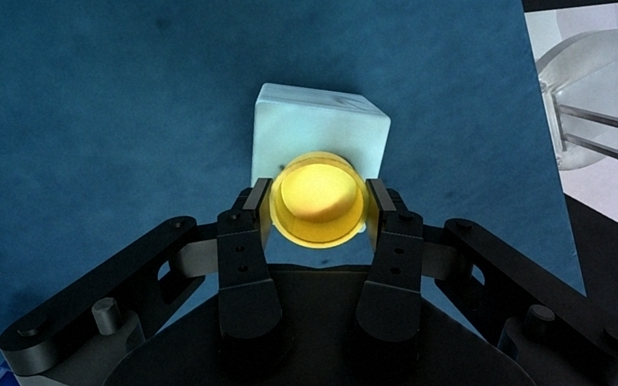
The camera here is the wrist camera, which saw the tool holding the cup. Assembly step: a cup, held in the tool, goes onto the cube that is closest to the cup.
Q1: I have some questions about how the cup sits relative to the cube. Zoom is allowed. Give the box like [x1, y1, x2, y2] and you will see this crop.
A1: [270, 30, 500, 260]
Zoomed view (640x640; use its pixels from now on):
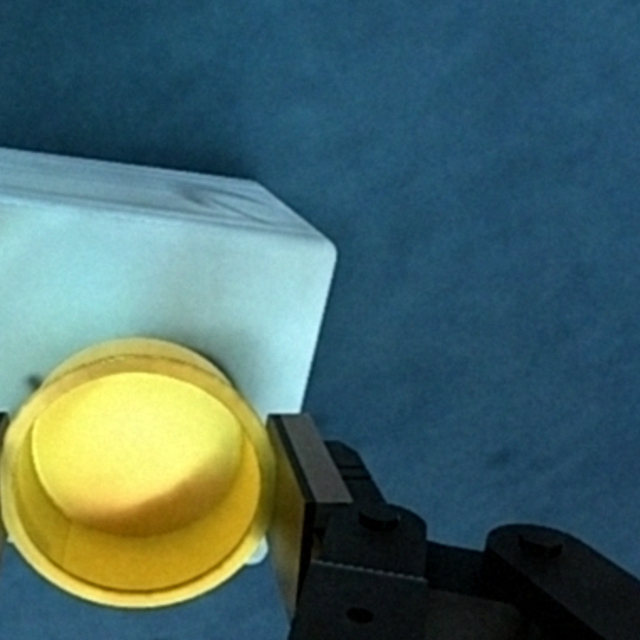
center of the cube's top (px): (129, 402)
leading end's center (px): (136, 443)
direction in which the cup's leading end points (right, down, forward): [0.03, -0.43, 0.90]
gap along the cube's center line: 11.9 mm
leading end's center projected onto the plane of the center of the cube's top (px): (130, 417)

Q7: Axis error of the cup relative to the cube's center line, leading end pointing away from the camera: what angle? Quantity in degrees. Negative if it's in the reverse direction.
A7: +1.7

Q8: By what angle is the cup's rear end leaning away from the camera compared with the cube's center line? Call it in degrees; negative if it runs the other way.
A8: -1.7

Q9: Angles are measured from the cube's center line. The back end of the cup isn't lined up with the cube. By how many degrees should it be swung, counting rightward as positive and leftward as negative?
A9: +5.3°

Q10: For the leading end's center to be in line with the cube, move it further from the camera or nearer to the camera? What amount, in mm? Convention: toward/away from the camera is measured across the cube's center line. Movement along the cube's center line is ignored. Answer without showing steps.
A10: nearer, 3.3 mm

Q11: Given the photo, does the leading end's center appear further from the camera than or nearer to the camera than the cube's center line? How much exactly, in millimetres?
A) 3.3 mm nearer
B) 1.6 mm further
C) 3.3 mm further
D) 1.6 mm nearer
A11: C
